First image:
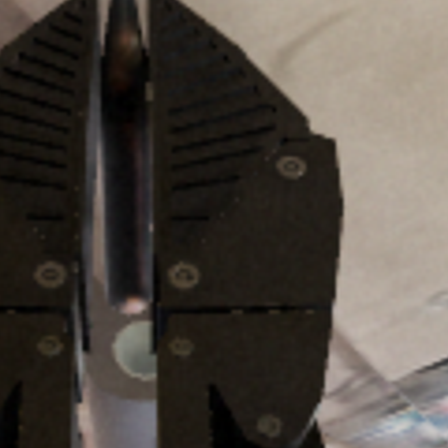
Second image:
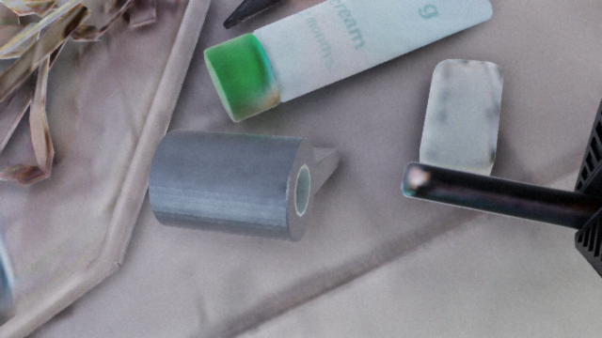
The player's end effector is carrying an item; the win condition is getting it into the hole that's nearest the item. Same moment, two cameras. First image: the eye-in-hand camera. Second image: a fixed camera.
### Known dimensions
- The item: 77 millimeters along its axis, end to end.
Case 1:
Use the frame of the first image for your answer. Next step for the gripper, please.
Tilt the item's tail end 11° nearer to the camera, pivoting on its leading end. Shift the item 3 mm to the right and 8 mm further from the camera. Then push it straight in.
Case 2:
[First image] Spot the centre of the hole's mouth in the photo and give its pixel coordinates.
(145, 349)
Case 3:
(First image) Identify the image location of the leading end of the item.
(128, 301)
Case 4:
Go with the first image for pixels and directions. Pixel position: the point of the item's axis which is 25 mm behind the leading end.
(126, 210)
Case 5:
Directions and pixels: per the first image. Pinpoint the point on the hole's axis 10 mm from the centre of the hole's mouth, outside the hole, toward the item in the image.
(144, 325)
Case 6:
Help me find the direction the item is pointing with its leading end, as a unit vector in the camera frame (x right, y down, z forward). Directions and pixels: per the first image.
[-0.01, 0.91, 0.42]
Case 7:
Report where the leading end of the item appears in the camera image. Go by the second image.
(404, 178)
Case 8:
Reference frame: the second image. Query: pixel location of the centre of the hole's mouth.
(302, 190)
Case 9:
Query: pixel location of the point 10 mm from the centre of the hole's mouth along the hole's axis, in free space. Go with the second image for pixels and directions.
(334, 193)
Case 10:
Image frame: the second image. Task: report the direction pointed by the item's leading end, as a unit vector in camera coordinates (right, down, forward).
[-0.98, -0.19, 0.09]
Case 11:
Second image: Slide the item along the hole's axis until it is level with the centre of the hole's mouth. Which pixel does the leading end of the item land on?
(299, 168)
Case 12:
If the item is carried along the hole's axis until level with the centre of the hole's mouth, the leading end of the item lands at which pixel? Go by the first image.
(133, 377)
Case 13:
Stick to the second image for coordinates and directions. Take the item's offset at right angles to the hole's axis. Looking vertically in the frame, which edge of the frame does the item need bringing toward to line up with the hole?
The bottom edge
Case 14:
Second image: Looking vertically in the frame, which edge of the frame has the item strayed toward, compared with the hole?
The top edge
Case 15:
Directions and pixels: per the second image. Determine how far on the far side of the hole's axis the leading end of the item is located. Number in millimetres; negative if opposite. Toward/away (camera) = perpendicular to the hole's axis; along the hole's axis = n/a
-7
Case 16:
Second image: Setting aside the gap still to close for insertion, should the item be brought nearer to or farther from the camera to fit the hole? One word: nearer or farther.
farther
